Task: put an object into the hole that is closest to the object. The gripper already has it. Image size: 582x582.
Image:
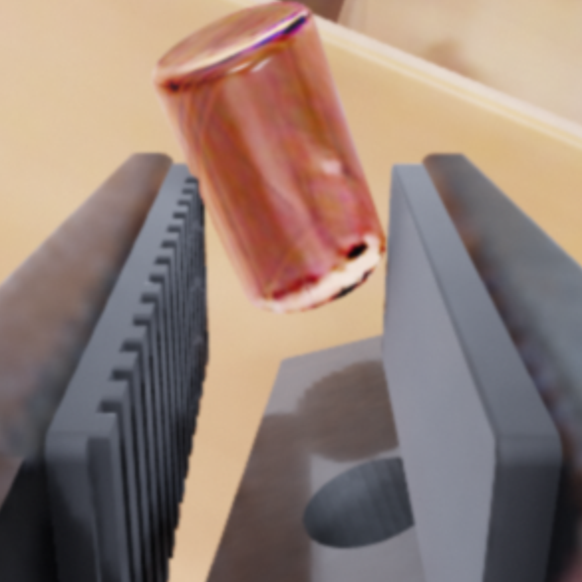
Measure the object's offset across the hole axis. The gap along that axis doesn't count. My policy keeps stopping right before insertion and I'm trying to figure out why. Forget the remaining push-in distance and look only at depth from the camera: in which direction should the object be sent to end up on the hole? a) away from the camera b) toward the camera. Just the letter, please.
b

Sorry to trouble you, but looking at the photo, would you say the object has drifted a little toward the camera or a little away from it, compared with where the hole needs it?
away

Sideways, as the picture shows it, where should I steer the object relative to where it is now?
Further left

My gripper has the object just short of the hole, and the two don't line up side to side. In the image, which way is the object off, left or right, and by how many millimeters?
Right, 3 mm

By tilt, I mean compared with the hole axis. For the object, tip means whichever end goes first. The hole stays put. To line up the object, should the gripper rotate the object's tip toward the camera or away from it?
Rotate the tip 8° toward the camera.

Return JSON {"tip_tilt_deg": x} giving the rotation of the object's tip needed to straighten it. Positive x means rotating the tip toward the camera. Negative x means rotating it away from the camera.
{"tip_tilt_deg": 8}

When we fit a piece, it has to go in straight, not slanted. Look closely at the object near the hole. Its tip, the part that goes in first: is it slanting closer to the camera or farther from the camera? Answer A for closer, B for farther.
B
